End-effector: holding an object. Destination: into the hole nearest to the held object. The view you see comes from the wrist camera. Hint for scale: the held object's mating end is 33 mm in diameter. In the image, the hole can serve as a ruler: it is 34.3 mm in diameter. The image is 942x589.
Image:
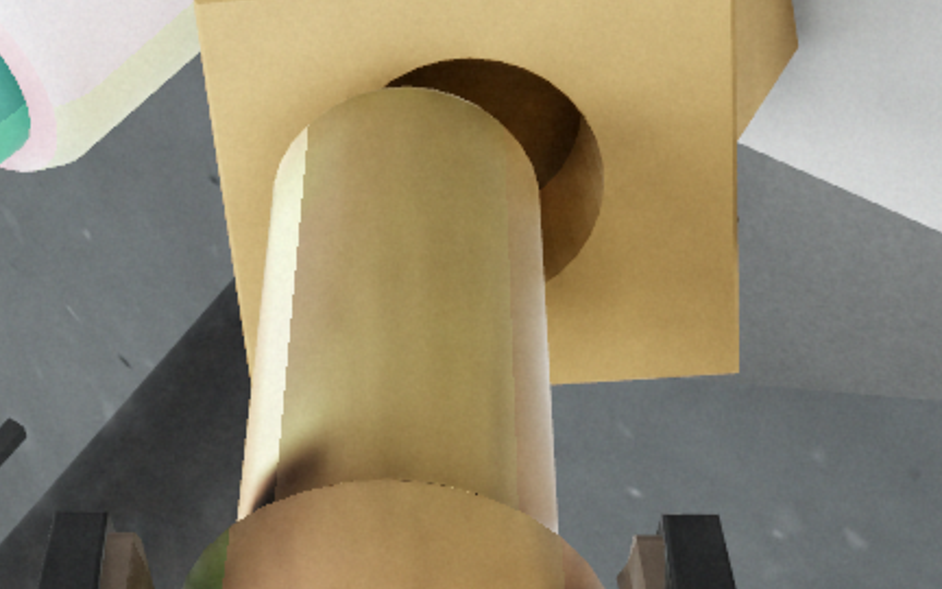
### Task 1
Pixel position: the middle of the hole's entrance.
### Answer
(467,186)
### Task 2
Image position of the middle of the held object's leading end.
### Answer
(405,194)
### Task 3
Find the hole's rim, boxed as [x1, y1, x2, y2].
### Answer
[333, 58, 603, 305]
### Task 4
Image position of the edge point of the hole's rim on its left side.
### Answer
(333,188)
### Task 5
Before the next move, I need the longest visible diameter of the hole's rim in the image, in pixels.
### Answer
271
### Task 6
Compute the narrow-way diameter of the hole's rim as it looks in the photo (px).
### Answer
246
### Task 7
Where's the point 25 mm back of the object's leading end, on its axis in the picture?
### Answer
(402,316)
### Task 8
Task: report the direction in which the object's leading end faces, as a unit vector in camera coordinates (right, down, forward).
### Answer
[0.07, -0.53, 0.85]
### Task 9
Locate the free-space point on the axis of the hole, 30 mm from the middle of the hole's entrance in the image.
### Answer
(475,294)
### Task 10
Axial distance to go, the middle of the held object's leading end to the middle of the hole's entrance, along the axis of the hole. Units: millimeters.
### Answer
3.3 mm
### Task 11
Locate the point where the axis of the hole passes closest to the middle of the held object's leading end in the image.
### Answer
(468,196)
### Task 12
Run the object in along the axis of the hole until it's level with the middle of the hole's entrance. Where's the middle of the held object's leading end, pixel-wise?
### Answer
(405,184)
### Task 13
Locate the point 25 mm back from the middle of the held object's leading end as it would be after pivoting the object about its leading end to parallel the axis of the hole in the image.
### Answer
(402,284)
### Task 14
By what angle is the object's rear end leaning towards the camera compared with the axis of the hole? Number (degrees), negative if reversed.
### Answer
-9.6
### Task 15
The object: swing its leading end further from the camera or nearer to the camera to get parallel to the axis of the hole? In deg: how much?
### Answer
9.6° further
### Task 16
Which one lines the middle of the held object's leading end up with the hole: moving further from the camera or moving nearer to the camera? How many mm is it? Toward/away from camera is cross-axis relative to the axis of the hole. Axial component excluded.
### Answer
0.4 mm further
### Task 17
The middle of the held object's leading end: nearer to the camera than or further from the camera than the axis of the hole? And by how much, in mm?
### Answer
0.4 mm nearer
